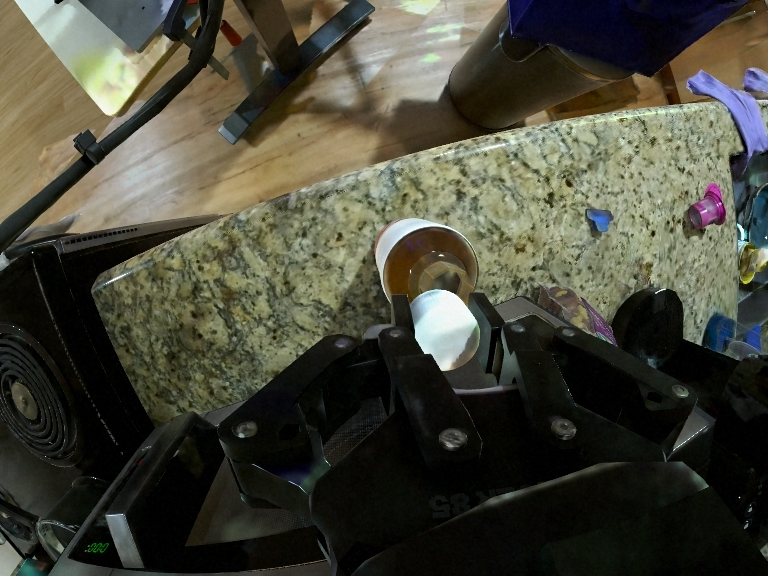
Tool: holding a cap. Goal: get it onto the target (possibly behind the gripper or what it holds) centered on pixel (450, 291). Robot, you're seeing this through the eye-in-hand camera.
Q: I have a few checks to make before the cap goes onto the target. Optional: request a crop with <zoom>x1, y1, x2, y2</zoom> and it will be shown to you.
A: <zoom>340, 210, 520, 390</zoom>
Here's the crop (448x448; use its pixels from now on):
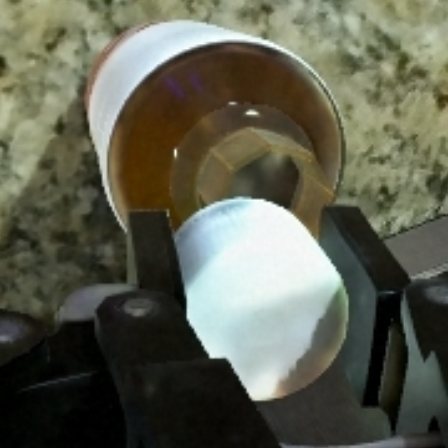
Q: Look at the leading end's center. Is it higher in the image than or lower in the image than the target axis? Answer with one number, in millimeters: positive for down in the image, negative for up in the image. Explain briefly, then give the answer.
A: Leading end at (240, 274), target at (275, 203)
Gap along the axis ≈ 14.2 mm
Pushed straight on, it lands at (225, 252)
Its miss has a component of 47.7 px down in the image
Scale that way ≈ 4.76 px/mm
Offset = 47.7 / 4.76 = 10.0 mm
=> 10.0
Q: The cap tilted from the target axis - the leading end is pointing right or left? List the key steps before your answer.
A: Leading end at (240, 274)
20 mm back along its center line: (258, 320)
If it were straight, that would be at (263, 310)
The difference has a component of 5.0 px left
At about 5.76 px/mm, that's 5.0 / 5.76 = 0.9 mm
Its back end leans asin(0.9 / 20) = 3° that way, so its leading end points right
=> Right
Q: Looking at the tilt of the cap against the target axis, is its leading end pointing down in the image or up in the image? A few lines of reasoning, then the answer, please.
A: Leading end at (240, 274)
20 mm back along its center line: (258, 320)
If it were straight, that would be at (263, 310)
The difference has a component of 9.8 px down in the image
At about 5.55 px/mm, that's 9.8 / 5.55 = 1.8 mm
Its back end leans asin(1.8 / 20) = 5° that way, so its leading end points up in the image
=> Up
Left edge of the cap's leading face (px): (159, 274)
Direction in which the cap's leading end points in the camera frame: [-0.02, -0.31, 0.95]
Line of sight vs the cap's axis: 25°
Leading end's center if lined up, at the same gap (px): (294, 221)
